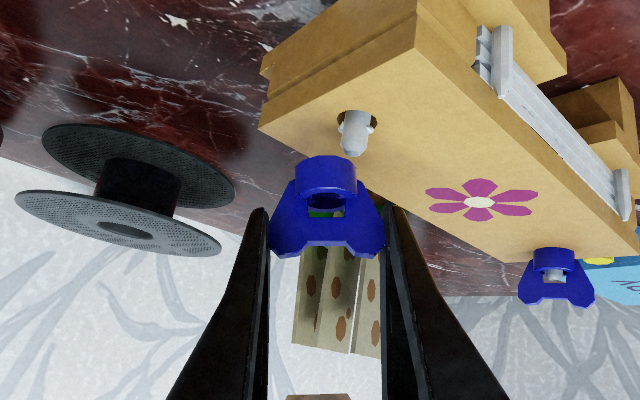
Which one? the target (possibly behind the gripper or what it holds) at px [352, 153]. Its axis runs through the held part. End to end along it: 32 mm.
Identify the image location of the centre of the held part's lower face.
(325, 169)

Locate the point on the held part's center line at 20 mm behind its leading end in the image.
(326, 222)

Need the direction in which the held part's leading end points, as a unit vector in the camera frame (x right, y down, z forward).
[-0.01, -0.92, 0.40]

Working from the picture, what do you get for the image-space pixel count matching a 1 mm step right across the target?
2.9

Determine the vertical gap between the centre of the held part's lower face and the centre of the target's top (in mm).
5.6

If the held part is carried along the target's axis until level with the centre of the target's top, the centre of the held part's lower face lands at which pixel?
(327, 154)

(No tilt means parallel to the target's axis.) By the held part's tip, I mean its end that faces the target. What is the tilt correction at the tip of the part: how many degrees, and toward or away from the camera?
3° toward the camera

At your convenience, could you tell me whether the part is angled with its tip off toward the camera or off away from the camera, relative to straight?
Away

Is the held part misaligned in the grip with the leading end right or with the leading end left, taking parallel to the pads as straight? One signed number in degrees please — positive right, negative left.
1

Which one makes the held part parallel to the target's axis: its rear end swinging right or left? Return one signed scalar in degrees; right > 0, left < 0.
-10

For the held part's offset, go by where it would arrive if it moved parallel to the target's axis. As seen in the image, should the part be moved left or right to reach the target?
Right

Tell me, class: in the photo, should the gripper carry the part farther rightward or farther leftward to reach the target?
It should carry it farther rightward.

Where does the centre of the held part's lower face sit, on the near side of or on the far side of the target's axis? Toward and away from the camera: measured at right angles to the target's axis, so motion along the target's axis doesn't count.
far side

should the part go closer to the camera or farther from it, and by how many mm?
closer to the camera, 3.7 mm
